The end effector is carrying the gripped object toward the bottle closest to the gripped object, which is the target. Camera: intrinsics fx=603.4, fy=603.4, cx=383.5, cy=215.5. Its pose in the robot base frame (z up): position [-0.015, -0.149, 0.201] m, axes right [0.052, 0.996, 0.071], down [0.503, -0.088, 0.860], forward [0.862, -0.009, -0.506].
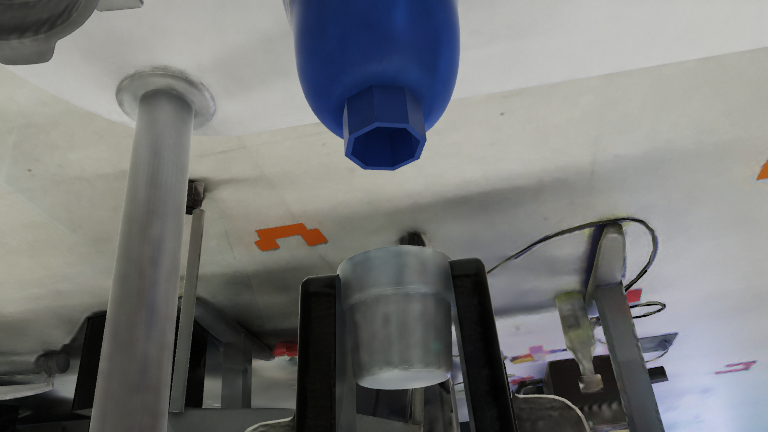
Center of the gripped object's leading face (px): [395, 268]
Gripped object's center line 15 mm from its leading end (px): [400, 337]
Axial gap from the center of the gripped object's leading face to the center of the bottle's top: 30 mm
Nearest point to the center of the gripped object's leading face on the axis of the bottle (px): [395, 264]
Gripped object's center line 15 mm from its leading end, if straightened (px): [401, 336]
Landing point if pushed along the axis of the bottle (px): [385, 152]

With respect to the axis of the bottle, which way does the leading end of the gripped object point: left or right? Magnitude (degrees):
0°

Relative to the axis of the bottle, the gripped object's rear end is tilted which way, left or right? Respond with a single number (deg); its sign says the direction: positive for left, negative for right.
0

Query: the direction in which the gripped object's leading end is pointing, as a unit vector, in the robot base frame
[-0.06, 0.01, -1.00]

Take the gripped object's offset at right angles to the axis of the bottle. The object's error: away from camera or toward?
Away from the camera.

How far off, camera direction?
2 mm too far from the camera.

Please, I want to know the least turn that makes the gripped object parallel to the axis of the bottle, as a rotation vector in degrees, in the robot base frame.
[0, -3, 0]

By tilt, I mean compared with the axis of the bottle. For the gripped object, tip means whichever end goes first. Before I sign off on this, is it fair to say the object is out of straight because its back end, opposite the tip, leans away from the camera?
Yes

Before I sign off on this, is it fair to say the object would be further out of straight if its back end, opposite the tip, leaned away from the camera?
Yes

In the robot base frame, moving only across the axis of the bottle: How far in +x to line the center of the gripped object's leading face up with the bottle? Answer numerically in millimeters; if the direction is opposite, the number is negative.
-2
